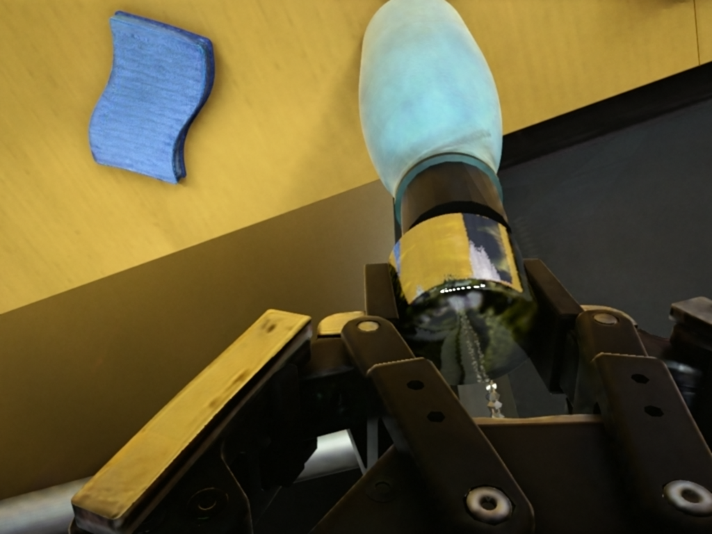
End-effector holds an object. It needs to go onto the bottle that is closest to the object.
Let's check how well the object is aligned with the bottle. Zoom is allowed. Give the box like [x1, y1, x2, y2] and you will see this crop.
[300, 130, 560, 390]
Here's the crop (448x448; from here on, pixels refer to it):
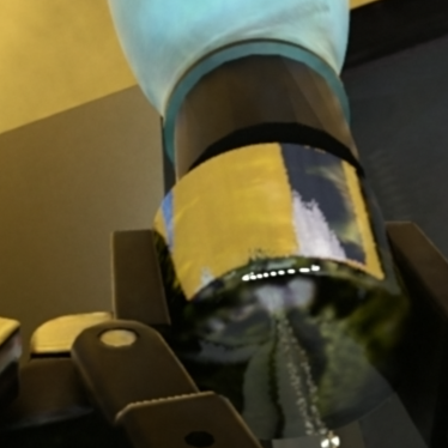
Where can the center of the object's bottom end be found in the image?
(264, 234)
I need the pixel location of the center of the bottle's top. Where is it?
(272, 205)
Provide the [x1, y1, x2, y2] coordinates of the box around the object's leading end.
[152, 142, 379, 314]
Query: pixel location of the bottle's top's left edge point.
(179, 225)
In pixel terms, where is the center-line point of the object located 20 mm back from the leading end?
(279, 317)
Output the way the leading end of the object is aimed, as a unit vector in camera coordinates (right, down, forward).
[0.01, -0.65, 0.76]
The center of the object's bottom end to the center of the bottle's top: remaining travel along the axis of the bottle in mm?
8.0 mm
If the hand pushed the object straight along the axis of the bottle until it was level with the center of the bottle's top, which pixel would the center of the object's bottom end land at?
(259, 209)
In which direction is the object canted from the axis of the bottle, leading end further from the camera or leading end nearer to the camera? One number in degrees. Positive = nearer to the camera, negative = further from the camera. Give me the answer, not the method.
6.7
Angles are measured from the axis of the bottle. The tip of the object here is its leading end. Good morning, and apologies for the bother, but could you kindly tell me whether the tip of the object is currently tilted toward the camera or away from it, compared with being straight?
Toward
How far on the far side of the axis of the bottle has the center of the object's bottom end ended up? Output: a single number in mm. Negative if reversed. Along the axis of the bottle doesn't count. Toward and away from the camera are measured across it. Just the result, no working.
0.2
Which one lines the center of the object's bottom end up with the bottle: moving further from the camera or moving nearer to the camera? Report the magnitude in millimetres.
0.2 mm nearer
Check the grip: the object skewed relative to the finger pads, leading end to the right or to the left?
Right
